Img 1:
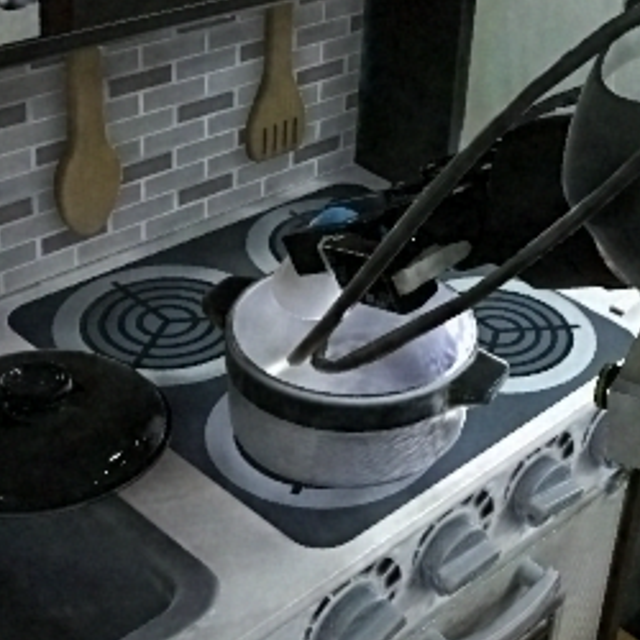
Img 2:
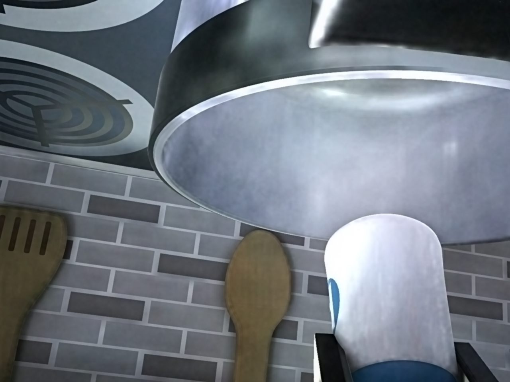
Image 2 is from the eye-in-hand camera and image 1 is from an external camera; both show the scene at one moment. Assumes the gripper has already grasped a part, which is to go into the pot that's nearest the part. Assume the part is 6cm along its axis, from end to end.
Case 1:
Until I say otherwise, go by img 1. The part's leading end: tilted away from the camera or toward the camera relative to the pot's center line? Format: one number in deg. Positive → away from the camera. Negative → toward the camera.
17

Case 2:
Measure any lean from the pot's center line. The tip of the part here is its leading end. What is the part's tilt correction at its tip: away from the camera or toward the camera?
The tip needs 17° toward the camera.

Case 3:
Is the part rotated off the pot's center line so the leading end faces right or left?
left

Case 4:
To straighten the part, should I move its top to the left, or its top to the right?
Top to the left

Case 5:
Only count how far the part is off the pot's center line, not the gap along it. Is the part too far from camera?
Yes

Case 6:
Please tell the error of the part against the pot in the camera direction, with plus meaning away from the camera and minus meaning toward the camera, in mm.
+10.6 mm
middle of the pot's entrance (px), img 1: (355, 322)
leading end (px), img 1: (302, 294)
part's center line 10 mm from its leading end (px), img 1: (309, 282)
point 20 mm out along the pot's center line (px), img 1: (357, 288)
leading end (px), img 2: (380, 247)
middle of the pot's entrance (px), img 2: (381, 190)
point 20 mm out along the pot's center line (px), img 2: (378, 264)
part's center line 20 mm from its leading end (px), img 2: (387, 302)
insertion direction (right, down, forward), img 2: [0.10, -0.94, 0.32]
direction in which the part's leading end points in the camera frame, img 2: [0.05, -0.71, 0.71]
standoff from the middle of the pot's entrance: 8.4 mm
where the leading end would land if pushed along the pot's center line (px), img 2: (381, 220)
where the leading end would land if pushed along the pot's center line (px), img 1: (301, 308)
